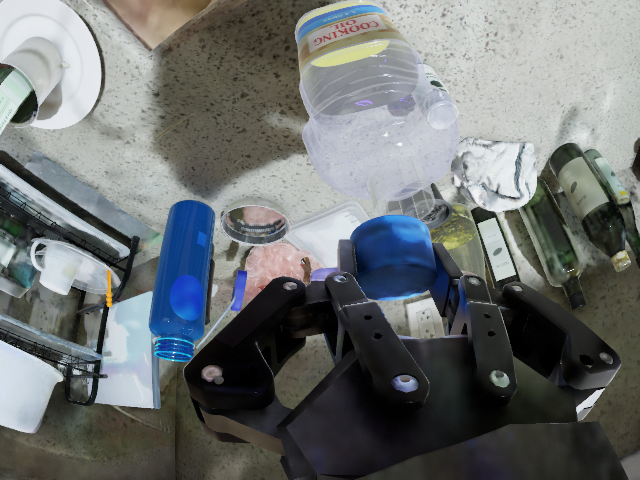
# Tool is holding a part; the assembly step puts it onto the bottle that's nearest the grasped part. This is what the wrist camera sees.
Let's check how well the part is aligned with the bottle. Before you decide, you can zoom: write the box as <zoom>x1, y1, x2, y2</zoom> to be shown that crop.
<zoom>250, 120, 470, 340</zoom>
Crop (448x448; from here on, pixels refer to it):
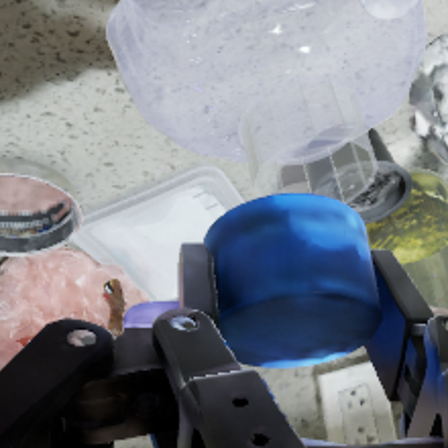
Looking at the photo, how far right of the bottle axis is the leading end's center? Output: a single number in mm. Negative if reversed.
-12.2
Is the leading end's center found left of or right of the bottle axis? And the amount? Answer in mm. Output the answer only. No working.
12.2 mm left
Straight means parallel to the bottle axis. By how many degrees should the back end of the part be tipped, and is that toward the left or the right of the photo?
4°, toward the right.
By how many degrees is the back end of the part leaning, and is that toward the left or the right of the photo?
4°, toward the left.
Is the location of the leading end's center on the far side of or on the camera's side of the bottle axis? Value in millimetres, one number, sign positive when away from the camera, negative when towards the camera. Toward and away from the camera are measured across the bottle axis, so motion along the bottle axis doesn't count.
-8.3
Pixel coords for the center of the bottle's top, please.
x=316, y=178
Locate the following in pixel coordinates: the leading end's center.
x=284, y=239
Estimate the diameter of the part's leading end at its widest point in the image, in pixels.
163
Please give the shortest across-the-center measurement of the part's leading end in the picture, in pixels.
88
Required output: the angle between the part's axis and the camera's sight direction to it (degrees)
58
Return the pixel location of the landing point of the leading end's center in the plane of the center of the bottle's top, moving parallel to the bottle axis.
x=269, y=171
